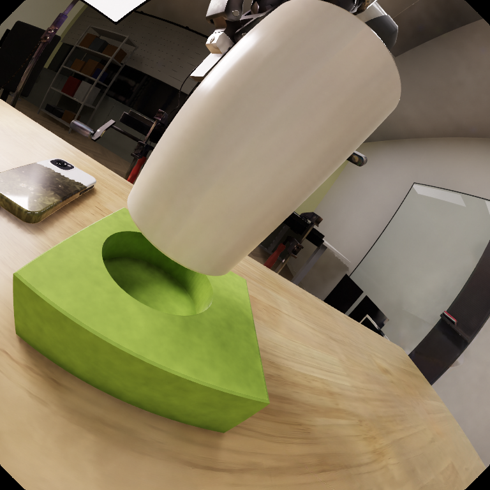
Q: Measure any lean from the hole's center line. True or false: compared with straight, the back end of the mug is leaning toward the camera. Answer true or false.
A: true
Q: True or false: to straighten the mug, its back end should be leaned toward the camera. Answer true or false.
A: false
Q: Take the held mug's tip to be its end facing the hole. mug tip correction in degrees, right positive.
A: 6
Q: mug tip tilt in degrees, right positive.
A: -6
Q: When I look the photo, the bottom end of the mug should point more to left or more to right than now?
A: right
